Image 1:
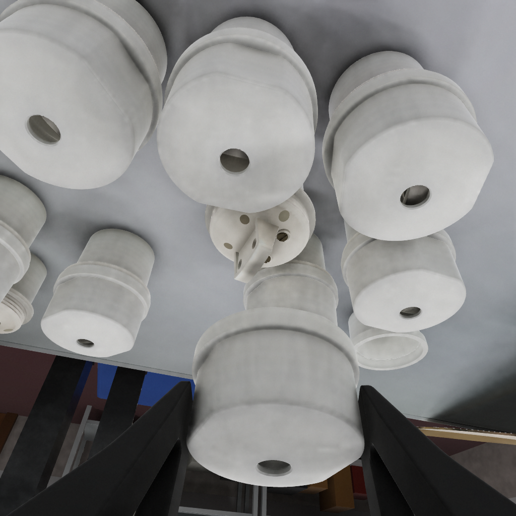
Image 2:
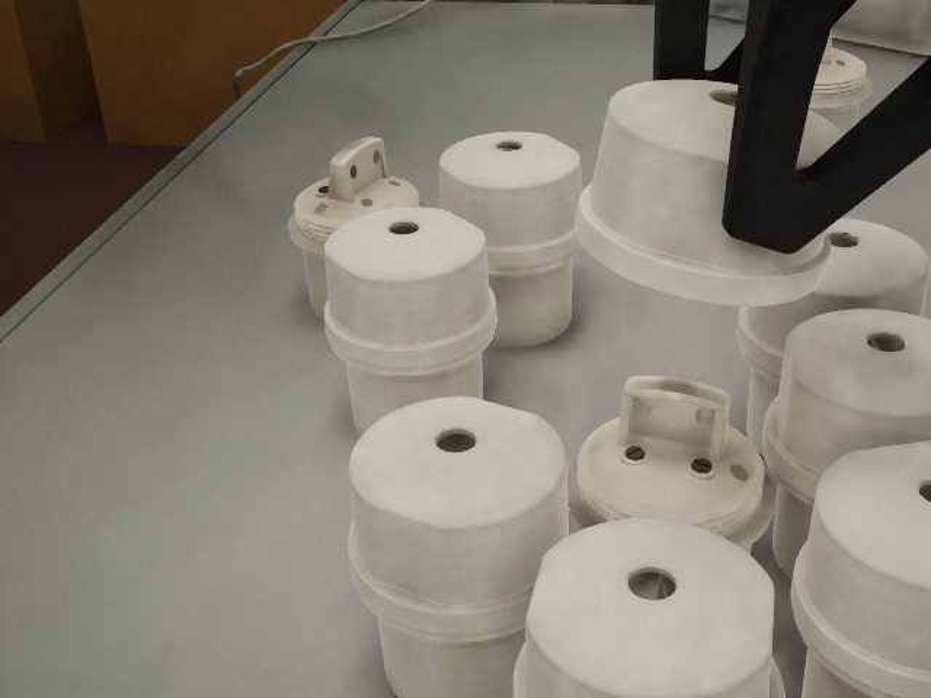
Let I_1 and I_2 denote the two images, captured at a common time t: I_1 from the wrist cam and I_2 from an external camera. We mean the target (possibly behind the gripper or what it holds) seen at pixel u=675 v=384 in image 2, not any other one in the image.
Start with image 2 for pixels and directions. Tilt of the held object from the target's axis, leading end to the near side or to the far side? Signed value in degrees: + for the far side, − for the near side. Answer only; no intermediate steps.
-3
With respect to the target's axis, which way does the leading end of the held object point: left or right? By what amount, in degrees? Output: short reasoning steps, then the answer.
Leading end at [697, 246]
30 mm back along its center line: [732, 104]
If it were straight, that would be at [706, 104]
The difference has a component of 25.5 px right
At about 5.39 px/mm, that's 25.5 / 5.39 = 4.7 mm
Its back end leans asin(4.7 / 30) = 9° that way, so its leading end points left
Answer: left, 9 deg
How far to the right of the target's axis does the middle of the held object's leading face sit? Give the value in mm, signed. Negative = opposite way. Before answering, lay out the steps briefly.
Leading end at [697, 246], target at [675, 384]
Gap along the axis ≈ 39.5 mm
Pushed straight on, it lands at [687, 407]
Its miss has a component of 13.0 px right
Scale that way ≈ 4.57 px/mm
Offset = 13.0 / 4.57 = 2.8 mm
Answer: 2.8
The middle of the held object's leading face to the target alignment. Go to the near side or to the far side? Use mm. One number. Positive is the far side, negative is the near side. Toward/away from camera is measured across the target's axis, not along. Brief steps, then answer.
Image 2: leading end at [697, 246], target at [675, 384]
Image 1: leading end at [274, 363], target at [251, 268]
Let g be the gap along the axis, d the offset away from image 2's camera, and s the offset to the right in image 2
s ≈ 2.8 mm
In image 2 it looks 28.1 mm out along the axis: 0.84 g + 0.55 d = 28.1
In image 1 it looks 9.3 mm across the axis (right is positive): -0.98 d + 0.22 s = 9.3
Solving: g = 39.3 mm, d = -8.9 mm
Answer: 8.9
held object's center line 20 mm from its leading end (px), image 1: [274, 424]
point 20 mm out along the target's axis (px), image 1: [248, 311]
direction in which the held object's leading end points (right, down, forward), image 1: [0.04, -0.61, 0.79]
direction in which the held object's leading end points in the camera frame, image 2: [-0.12, 0.85, 0.50]
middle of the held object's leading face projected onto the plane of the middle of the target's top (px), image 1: [275, 268]
